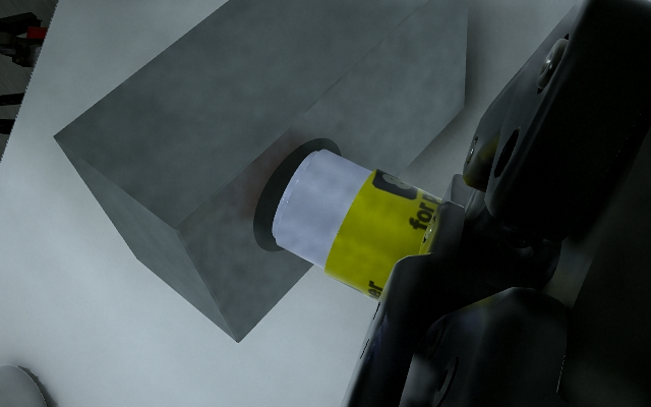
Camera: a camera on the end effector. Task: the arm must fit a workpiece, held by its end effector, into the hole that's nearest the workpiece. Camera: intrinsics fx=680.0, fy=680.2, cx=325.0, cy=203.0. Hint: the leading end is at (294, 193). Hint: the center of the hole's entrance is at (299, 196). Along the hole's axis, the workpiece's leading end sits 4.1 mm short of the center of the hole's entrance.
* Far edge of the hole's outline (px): (324, 212)
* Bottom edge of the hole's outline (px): (265, 250)
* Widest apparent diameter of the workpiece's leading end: 97 px
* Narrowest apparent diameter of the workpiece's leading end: 22 px
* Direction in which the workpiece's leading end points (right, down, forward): [-0.88, -0.44, 0.17]
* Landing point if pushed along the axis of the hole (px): (283, 186)
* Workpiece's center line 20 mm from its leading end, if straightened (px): (355, 233)
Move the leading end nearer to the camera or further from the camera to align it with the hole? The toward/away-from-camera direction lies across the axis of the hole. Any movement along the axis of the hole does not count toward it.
Further
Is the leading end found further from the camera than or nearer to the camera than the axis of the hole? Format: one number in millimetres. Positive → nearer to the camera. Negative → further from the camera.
10
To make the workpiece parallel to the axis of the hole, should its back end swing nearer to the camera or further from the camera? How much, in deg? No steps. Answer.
Nearer, 18°
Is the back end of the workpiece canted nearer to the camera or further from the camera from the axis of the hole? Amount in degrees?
Further, 18°
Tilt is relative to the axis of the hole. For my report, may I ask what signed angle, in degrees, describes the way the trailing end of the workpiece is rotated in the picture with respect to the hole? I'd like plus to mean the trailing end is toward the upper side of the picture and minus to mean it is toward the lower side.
+6°
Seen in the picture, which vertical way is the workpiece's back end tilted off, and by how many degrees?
Up, 6°
